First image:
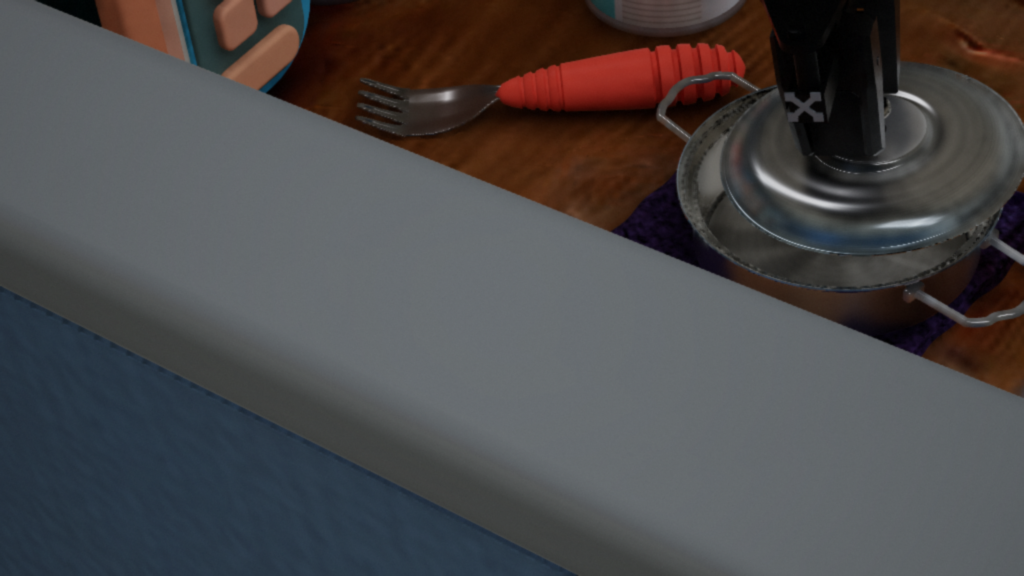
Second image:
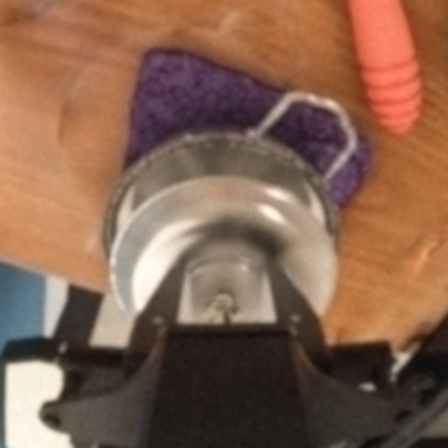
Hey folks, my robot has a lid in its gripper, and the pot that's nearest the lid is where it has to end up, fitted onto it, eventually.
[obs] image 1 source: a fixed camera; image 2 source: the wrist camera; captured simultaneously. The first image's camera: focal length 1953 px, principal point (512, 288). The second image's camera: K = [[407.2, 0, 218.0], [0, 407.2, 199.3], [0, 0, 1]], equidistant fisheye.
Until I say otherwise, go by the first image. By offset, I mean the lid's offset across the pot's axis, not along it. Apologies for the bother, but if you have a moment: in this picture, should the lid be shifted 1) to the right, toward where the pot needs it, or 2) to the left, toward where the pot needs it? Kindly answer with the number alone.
2
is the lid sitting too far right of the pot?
yes
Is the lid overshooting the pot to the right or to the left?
right
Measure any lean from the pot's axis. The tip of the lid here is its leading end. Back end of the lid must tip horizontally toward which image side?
Right
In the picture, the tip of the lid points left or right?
right
